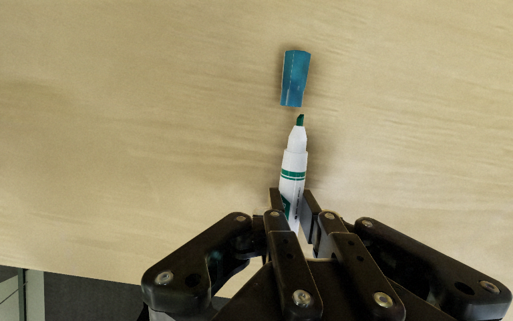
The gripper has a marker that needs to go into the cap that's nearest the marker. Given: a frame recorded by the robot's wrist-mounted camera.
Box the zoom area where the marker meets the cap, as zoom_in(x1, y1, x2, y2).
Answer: zoom_in(230, 70, 330, 170)
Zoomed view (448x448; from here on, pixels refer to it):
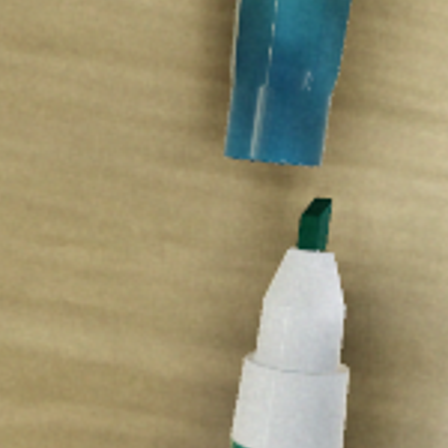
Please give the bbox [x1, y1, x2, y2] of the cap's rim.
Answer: [228, 158, 315, 167]
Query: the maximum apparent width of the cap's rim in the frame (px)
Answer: 88
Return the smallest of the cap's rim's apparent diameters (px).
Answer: 1
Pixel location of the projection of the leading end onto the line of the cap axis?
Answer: (268, 192)
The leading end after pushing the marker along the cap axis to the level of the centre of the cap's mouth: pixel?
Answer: (324, 167)
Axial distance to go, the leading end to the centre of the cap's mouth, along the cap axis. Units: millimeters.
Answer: 4 mm
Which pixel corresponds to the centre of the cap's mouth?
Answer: (272, 162)
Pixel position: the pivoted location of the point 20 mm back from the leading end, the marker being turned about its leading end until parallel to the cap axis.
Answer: (301, 333)
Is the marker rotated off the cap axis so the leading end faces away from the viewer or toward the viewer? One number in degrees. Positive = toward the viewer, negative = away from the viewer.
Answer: 1.1
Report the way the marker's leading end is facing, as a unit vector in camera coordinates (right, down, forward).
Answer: [0.09, -0.97, -0.25]
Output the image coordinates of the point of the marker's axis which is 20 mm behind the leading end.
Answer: (302, 332)
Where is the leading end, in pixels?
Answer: (320, 197)
